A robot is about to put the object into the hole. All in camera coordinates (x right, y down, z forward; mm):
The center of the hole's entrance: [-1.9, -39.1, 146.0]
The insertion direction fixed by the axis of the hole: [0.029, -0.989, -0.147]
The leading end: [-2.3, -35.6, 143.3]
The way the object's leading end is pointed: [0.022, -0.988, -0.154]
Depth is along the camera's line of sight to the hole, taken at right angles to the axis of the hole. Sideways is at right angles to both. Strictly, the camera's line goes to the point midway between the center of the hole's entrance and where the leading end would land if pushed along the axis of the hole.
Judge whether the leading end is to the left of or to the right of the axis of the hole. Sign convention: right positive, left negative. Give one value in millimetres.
0

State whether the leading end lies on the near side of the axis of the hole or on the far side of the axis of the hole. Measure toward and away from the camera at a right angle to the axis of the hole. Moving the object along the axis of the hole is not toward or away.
Near side

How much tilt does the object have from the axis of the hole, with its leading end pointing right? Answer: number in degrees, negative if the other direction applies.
-0.4
